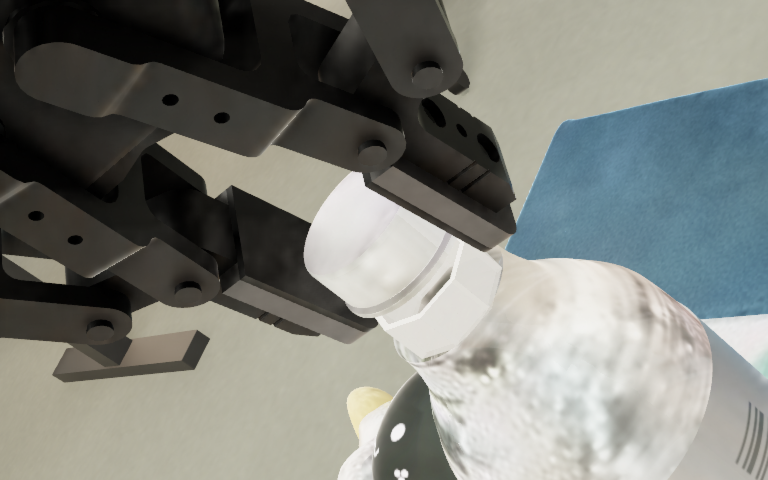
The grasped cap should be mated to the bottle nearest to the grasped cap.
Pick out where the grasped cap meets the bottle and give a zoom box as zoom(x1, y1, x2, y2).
zoom(230, 140, 500, 410)
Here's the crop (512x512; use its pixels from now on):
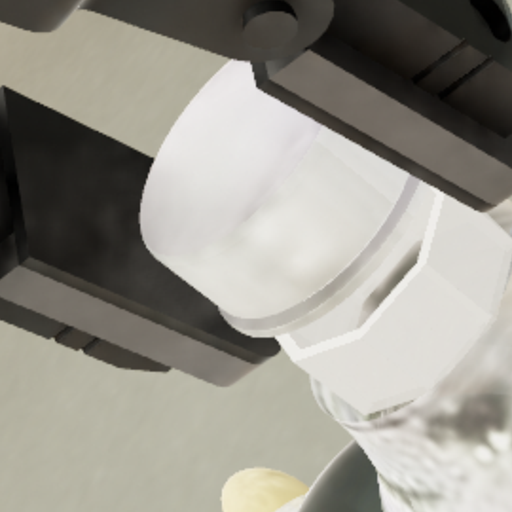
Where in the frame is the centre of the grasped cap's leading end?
[330, 211]
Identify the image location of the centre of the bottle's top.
[353, 255]
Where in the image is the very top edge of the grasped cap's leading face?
[424, 93]
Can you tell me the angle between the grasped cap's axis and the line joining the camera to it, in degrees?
62 degrees
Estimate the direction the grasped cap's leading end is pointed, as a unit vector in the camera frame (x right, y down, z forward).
[0.69, 0.56, 0.46]
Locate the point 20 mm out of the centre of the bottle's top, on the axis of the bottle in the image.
[216, 148]
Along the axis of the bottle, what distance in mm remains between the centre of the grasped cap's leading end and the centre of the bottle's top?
3.7 mm
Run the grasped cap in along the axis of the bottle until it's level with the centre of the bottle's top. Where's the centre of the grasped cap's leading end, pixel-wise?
[354, 230]
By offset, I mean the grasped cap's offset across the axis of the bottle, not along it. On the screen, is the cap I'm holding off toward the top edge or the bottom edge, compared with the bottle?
top
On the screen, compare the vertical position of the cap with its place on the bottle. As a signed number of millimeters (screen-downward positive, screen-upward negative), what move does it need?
+2.1 mm
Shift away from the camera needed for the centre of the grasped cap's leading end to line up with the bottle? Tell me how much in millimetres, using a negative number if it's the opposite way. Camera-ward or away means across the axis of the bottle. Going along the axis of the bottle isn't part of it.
-3.2
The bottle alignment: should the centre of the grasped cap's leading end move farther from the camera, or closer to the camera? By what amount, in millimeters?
Closer, 3.2 mm
